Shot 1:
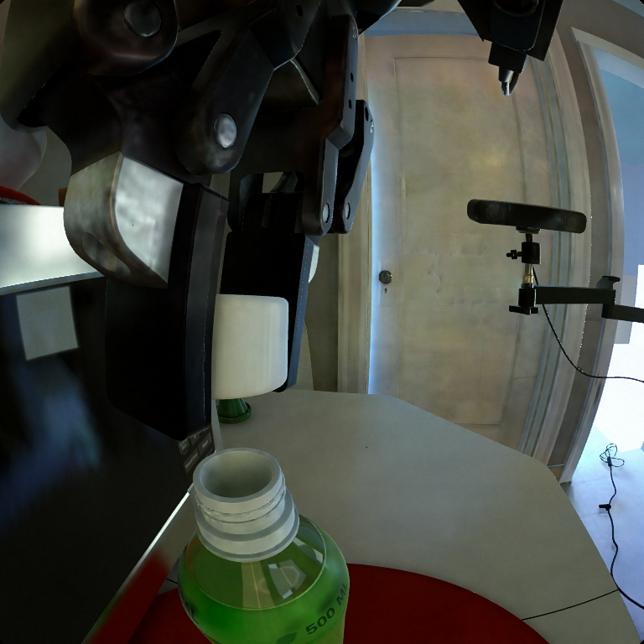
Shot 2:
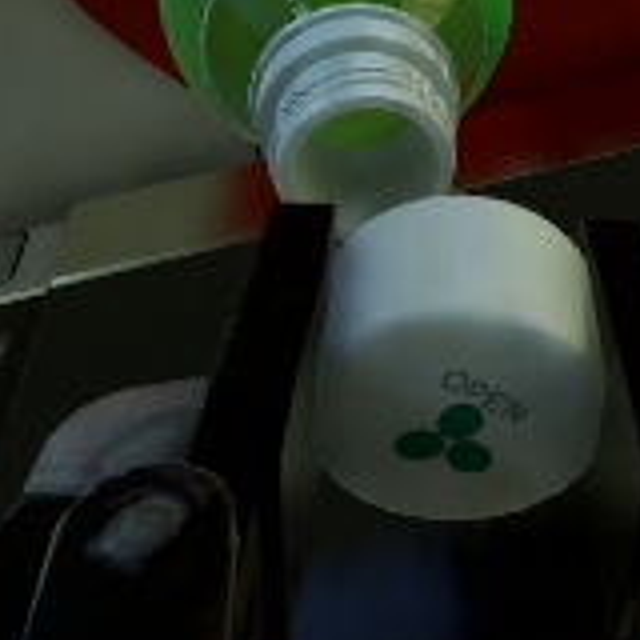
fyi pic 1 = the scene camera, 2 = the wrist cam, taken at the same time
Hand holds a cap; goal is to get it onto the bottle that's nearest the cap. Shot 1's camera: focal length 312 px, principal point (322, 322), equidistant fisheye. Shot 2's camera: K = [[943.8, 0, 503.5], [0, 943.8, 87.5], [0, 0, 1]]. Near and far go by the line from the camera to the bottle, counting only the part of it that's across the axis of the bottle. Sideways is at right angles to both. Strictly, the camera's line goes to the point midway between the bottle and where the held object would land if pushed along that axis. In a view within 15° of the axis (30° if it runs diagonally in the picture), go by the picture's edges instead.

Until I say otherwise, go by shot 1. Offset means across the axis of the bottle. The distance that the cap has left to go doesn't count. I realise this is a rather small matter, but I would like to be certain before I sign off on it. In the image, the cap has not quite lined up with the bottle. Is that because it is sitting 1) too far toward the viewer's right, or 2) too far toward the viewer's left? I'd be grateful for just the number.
2
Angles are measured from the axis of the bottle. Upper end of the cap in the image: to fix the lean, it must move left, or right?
left
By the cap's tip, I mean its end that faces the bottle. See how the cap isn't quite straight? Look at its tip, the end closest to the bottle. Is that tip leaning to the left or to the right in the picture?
Left
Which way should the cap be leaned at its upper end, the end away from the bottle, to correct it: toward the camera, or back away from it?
Toward the camera
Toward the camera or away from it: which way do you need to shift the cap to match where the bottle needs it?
Away
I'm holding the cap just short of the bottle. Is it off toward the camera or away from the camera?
It's off toward the camera.
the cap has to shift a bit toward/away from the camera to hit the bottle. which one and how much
away, 8.7 mm
